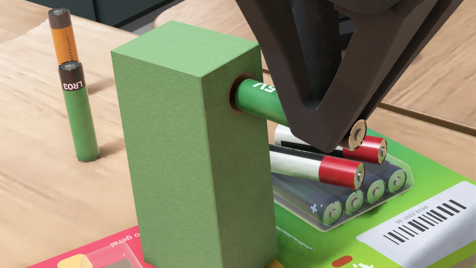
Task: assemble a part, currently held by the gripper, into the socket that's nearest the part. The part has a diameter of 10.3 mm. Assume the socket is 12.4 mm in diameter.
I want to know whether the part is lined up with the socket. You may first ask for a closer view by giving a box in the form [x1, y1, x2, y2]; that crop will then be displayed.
[210, 50, 310, 150]
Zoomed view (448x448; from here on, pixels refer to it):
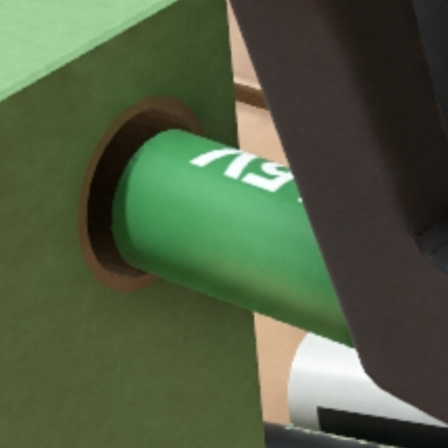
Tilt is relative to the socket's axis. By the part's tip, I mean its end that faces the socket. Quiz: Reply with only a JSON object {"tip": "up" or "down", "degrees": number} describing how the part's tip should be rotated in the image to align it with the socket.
{"tip": "down", "degrees": 2.7}
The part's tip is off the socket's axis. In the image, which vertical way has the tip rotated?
Up
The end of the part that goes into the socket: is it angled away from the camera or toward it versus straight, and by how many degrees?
Toward the camera, 2.5°
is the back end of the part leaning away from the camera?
yes
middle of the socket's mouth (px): [144, 193]
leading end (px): [153, 196]
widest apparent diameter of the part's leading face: 145 px
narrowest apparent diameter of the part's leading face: 83 px
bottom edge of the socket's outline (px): [119, 277]
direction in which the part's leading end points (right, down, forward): [-0.77, -0.30, 0.56]
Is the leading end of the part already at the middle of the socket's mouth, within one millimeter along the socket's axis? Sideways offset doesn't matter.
yes
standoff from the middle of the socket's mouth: 0.5 mm
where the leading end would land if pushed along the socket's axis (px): [147, 195]
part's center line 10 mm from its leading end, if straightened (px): [262, 229]
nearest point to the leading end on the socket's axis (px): [149, 195]
